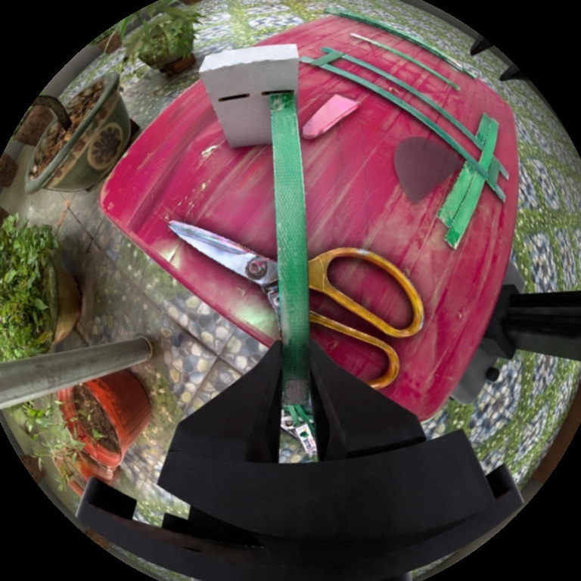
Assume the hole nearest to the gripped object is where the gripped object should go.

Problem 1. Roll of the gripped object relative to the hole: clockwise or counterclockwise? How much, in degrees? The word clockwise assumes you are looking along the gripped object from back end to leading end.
1° clockwise
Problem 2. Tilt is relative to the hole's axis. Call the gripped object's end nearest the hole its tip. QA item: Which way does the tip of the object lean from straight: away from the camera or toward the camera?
The tip leans 7° toward the camera.
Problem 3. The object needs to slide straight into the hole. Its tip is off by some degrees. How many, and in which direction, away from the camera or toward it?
7 degrees, toward the camera.
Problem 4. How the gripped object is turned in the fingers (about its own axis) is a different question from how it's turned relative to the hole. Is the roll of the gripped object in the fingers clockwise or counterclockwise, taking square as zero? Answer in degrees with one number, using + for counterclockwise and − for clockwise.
-1
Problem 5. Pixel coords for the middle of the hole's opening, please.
(277, 92)
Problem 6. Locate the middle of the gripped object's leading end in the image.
(281, 93)
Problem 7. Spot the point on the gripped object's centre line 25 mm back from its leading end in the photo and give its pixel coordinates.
(282, 119)
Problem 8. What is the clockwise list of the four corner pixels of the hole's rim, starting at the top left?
(264, 91), (291, 90), (291, 93), (264, 94)
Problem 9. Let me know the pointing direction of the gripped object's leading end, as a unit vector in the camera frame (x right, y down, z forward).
[-0.05, -1.00, -0.08]
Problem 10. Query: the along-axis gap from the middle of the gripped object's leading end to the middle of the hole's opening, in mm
1.5
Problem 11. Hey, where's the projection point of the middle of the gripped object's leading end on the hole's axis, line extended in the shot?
(277, 93)
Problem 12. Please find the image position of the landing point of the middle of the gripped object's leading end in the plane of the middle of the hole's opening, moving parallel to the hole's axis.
(281, 92)
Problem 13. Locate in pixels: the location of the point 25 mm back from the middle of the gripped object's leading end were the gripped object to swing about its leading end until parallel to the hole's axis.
(282, 116)
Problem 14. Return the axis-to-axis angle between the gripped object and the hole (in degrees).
7
